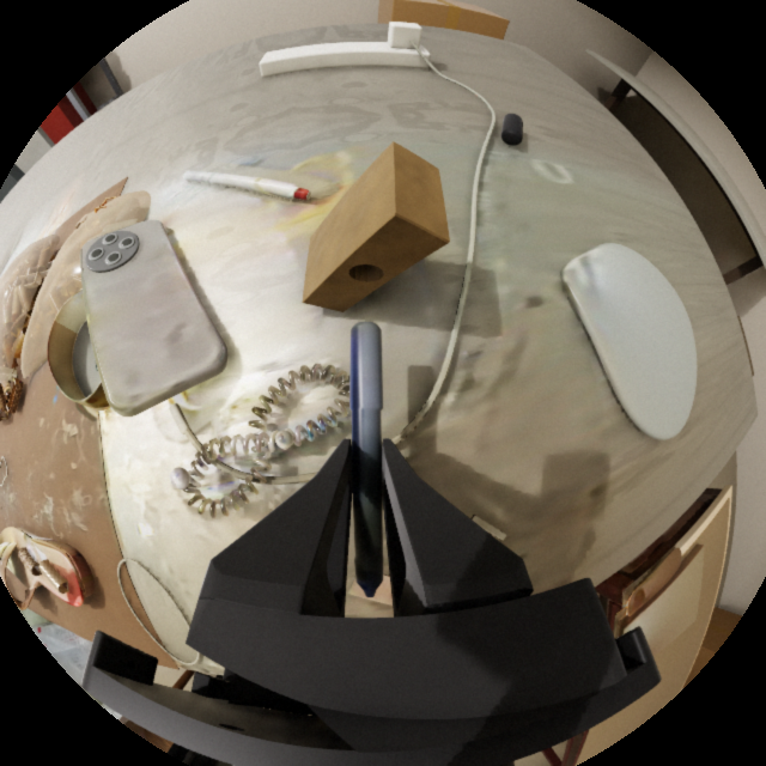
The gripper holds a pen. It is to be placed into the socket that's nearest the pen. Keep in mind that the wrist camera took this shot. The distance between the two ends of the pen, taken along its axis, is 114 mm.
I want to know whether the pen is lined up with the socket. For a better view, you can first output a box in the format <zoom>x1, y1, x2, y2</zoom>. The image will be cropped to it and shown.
<zoom>240, 240, 450, 450</zoom>
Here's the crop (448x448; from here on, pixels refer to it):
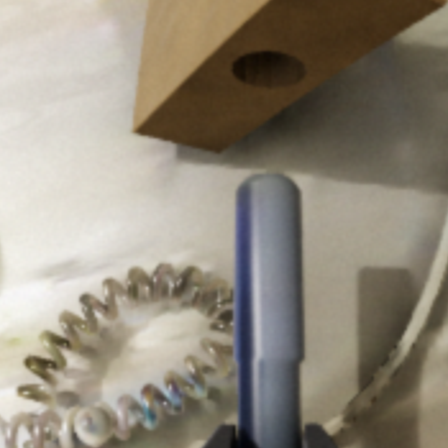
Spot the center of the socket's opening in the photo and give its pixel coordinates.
(269, 70)
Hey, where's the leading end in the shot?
(268, 181)
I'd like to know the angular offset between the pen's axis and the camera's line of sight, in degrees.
69
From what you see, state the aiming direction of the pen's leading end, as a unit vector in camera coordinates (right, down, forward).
[-0.01, -0.98, 0.17]
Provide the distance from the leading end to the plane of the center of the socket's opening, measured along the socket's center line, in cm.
2.4
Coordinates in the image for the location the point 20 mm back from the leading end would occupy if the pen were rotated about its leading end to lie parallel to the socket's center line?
(267, 282)
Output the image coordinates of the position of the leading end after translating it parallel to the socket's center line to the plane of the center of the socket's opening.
(271, 76)
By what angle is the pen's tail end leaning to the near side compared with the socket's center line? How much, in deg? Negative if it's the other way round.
0
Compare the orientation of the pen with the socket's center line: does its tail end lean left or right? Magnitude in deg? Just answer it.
1 deg right
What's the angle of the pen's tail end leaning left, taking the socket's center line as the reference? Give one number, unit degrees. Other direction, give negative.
-1
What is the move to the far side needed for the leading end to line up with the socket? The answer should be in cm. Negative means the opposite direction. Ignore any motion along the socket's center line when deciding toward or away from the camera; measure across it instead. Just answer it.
-0.2
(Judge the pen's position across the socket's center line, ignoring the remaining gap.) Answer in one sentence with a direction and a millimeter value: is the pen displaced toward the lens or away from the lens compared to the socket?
It is displaced 2 mm away from the lens.
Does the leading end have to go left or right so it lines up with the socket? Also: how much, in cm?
0.1 cm left
